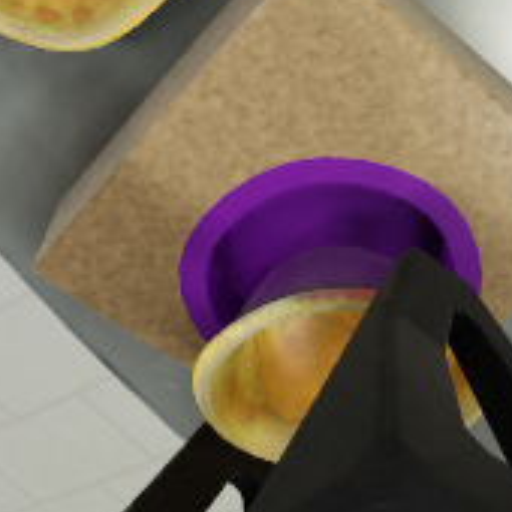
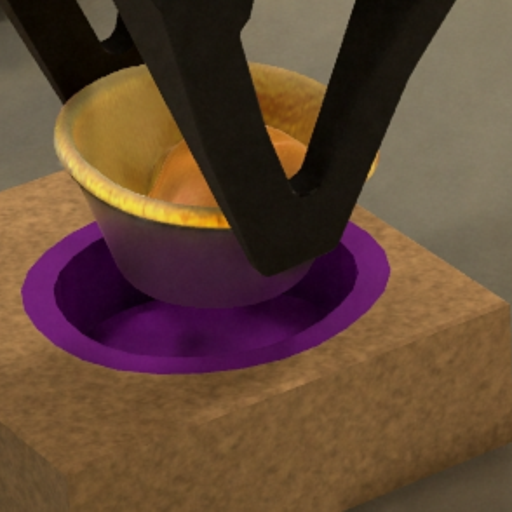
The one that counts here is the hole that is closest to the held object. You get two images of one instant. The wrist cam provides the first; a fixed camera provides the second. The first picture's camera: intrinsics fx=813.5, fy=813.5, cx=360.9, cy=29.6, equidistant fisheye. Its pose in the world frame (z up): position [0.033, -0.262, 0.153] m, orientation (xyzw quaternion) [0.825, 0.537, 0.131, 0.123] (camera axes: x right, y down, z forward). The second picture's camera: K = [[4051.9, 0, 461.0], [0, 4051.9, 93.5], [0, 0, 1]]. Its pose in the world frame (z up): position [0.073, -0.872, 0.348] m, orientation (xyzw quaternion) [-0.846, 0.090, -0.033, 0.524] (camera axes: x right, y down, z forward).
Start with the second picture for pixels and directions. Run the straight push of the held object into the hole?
Not yet. Swing the held object's rear end 5.2° left, pivoting on its leading end. Then push it straight in.
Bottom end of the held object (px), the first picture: x=336, y=303
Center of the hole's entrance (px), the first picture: x=332, y=289
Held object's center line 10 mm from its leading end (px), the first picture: x=340, y=340
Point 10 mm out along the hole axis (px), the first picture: x=335, y=322
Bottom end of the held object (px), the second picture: x=213, y=264
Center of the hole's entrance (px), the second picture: x=206, y=281
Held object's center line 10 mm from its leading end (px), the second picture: x=215, y=211
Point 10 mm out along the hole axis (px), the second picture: x=202, y=227
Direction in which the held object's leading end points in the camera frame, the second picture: [-0.05, 0.88, 0.46]
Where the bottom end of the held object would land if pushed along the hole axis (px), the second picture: x=214, y=279
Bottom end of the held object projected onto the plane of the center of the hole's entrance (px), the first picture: x=336, y=294
